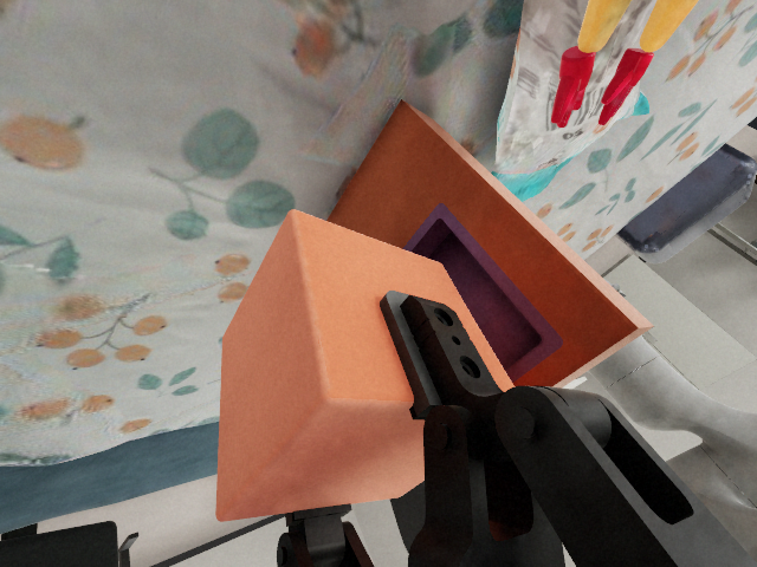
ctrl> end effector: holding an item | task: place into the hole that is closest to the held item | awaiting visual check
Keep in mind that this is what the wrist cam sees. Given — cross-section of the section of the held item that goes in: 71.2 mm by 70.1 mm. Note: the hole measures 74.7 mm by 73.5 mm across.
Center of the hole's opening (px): (431, 324)
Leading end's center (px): (422, 375)
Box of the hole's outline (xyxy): [359, 216, 544, 434]
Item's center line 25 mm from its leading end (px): (374, 370)
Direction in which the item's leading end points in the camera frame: [0.80, 0.23, 0.55]
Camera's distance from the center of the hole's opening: 17.3 cm
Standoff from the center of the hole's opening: 17.6 mm
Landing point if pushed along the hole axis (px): (446, 371)
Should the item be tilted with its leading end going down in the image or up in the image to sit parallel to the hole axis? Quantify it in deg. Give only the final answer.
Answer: 11° up
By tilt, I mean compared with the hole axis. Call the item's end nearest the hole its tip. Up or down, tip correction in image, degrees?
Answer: Up 11°
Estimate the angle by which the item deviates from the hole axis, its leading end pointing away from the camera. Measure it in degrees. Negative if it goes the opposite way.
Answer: -7
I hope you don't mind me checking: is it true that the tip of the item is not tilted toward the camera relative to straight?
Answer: No
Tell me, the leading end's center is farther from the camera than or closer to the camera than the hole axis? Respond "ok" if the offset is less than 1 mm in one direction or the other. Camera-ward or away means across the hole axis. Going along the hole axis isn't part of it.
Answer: Closer
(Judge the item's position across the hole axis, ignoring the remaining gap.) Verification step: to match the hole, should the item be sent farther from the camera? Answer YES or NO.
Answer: YES
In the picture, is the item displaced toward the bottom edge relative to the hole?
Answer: Yes
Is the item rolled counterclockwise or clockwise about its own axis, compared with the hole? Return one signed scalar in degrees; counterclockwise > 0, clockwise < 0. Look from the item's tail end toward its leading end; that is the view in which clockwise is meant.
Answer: 0
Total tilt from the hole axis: 14°
